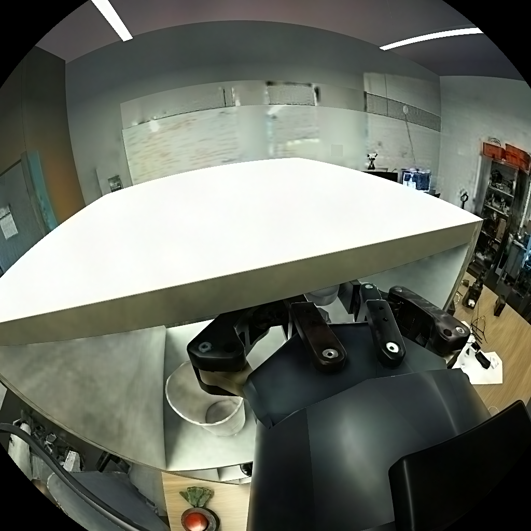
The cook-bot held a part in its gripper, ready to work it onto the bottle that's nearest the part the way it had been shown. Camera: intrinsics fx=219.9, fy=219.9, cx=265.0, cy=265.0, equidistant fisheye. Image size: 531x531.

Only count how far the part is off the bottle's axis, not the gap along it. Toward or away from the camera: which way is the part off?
Away from the camera
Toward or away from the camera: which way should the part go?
Toward the camera
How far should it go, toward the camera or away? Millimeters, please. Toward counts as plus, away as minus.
+4 mm
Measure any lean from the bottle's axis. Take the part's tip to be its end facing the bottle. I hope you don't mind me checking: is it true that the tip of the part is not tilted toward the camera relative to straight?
Yes
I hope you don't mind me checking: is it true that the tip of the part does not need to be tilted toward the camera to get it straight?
No
